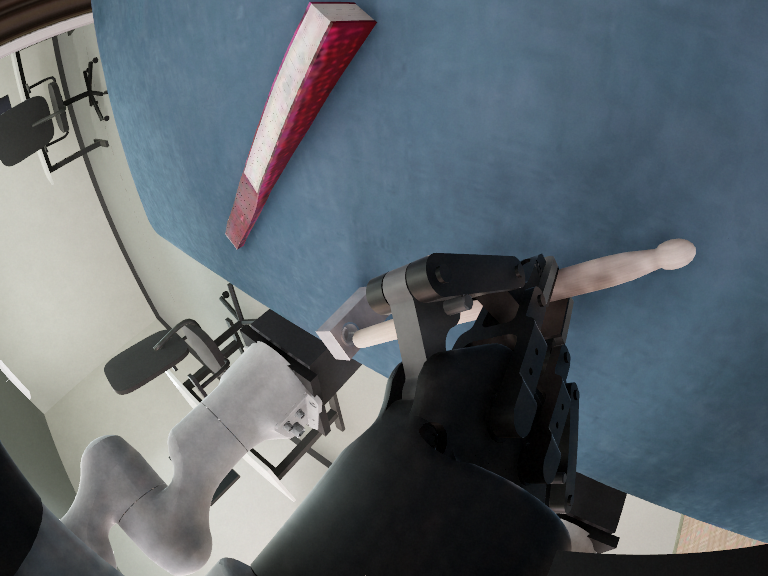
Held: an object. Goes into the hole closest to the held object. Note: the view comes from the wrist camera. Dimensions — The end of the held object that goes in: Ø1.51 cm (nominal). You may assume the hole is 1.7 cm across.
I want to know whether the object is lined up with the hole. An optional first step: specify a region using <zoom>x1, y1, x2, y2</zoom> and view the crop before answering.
<zoom>330, 290, 430, 390</zoom>
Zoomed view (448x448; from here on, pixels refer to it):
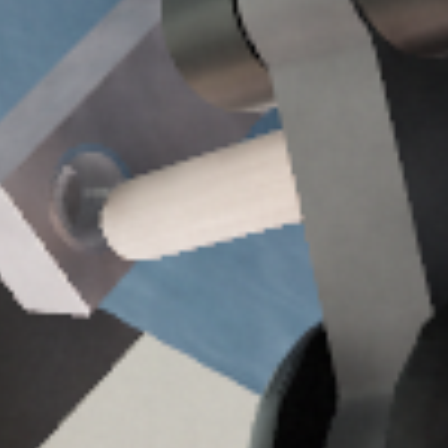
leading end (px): (129, 222)
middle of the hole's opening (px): (92, 198)
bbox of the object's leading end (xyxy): [97, 185, 159, 260]
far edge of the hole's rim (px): (129, 198)
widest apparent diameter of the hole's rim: 93 px
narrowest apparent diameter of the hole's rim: 73 px
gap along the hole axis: 6 mm
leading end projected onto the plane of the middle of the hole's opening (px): (109, 222)
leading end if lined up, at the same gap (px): (111, 198)

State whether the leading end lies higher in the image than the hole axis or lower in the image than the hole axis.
lower

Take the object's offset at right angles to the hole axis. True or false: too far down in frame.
True

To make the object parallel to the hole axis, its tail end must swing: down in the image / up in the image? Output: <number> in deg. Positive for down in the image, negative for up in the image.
8

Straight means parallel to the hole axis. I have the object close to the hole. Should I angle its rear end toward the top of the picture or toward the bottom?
Bottom

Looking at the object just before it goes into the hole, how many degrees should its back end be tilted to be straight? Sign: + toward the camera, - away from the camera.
-3°

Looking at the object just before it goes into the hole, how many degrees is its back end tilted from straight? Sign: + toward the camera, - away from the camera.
+3°

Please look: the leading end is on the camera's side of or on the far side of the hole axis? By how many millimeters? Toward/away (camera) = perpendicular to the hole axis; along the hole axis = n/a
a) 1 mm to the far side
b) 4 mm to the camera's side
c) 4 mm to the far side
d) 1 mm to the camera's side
c

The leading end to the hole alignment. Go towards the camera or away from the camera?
towards
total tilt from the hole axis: 9°
